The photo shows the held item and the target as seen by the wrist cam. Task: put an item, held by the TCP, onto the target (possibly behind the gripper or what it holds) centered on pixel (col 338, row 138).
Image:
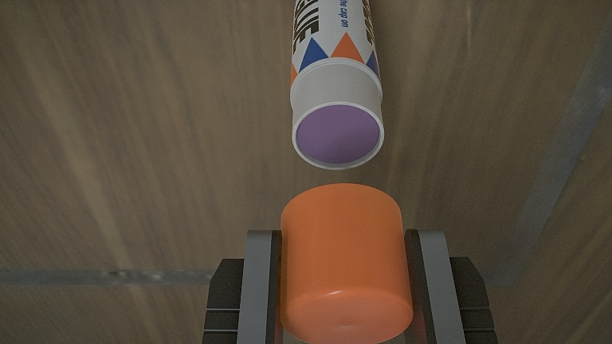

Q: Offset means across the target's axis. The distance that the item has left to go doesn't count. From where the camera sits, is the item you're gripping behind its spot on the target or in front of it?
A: In front
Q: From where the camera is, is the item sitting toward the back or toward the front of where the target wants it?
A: front
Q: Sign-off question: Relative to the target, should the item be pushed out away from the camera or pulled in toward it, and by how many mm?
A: Out away from the camera, 2 mm
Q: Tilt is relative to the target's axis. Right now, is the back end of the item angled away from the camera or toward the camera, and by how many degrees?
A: Away from the camera, 3.7 degrees
